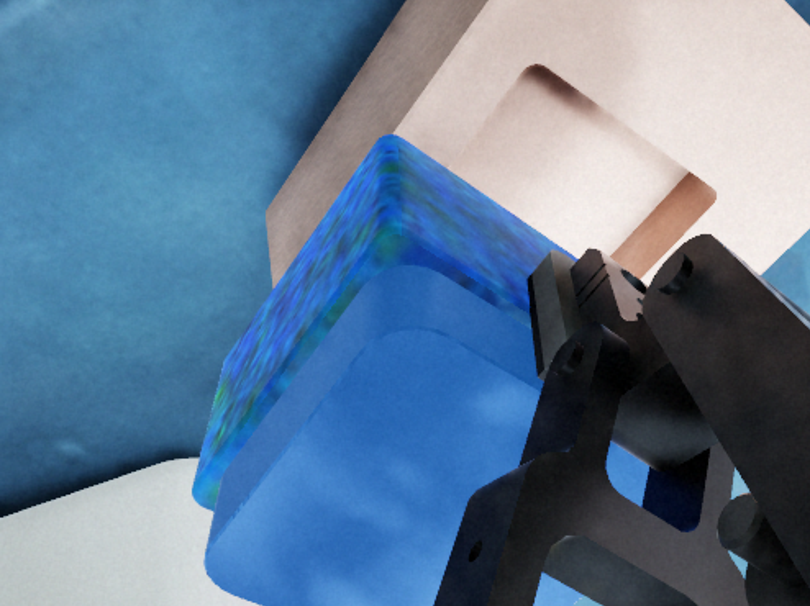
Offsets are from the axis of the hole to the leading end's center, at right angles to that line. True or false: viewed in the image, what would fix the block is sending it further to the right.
True

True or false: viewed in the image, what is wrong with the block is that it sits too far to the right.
False

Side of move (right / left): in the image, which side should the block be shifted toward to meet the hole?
Right

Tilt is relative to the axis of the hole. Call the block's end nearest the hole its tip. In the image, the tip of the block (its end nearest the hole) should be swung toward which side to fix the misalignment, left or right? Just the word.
left

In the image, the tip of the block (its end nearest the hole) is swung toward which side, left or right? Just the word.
right

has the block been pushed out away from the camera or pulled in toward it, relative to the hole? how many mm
pulled in toward the camera, 10 mm

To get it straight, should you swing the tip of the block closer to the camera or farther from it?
closer
